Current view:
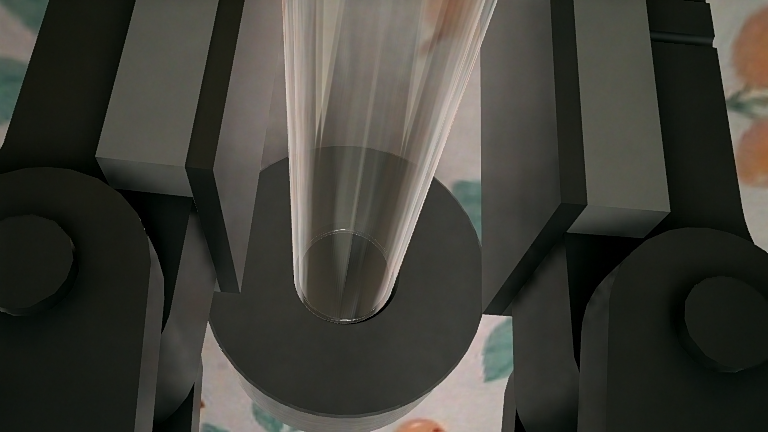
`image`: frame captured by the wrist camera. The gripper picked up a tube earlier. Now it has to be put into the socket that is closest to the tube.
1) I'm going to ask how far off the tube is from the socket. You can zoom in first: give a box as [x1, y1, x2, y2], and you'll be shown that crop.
[210, 70, 550, 410]
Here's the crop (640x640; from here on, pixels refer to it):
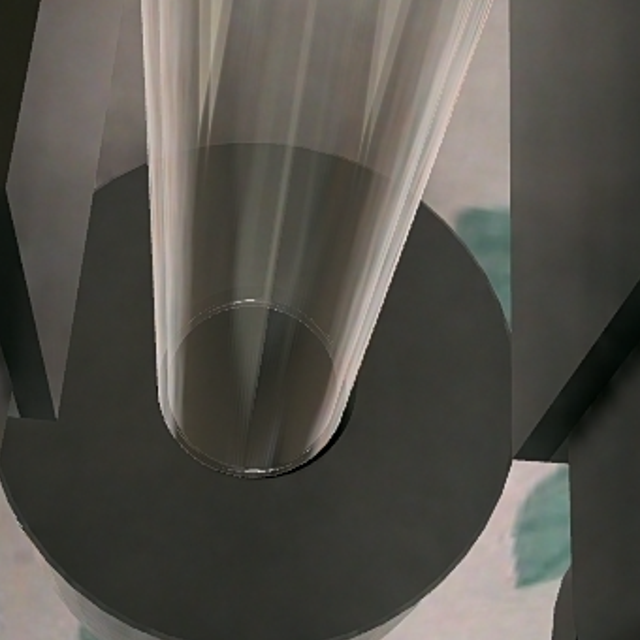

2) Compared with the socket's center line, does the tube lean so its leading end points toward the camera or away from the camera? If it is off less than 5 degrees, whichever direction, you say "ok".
ok

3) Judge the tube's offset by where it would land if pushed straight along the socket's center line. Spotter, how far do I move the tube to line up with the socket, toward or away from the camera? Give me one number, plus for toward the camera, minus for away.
-2.1 mm

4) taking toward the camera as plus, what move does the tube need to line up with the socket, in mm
-2.1 mm
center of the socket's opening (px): (257,380)
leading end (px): (252,386)
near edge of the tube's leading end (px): (236,477)
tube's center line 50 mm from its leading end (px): (284,181)
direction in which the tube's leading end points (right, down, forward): [-0.09, 0.37, 0.92]
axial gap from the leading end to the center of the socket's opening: 4.3 mm
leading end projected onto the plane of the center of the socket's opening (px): (250,398)
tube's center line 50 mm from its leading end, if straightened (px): (284,191)
